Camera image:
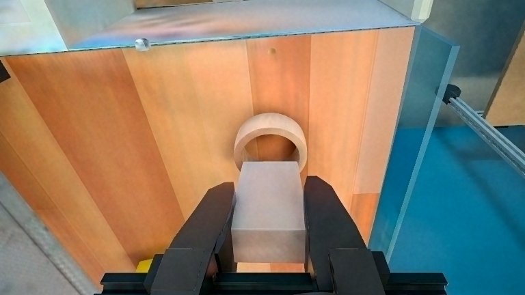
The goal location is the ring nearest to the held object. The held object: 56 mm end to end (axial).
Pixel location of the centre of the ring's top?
[270, 158]
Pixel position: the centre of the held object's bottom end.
[270, 186]
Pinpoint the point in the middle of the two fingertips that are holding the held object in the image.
[268, 192]
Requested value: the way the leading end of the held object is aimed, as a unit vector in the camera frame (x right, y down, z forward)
[0.04, -0.36, 0.93]
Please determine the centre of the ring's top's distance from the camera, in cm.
15.4 cm
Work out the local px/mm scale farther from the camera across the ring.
1.4
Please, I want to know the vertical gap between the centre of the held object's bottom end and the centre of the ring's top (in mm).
10.8
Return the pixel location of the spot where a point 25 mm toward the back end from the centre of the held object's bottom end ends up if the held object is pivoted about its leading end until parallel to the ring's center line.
[270, 224]
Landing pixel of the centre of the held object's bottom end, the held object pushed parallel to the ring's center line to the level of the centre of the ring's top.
[270, 172]
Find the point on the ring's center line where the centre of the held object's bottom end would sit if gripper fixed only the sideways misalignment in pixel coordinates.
[270, 171]
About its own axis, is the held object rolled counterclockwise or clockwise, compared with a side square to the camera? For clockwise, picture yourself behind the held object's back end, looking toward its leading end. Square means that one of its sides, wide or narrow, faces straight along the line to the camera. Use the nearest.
counterclockwise
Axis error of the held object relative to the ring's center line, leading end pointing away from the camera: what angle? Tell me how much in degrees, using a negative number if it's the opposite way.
16
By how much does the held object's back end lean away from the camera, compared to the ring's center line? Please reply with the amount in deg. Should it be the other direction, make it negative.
-16
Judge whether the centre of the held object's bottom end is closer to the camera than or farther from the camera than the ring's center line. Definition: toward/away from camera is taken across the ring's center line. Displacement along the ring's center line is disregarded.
farther
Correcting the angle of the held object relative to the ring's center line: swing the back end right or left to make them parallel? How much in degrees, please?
1° right
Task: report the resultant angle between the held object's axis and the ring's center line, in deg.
16
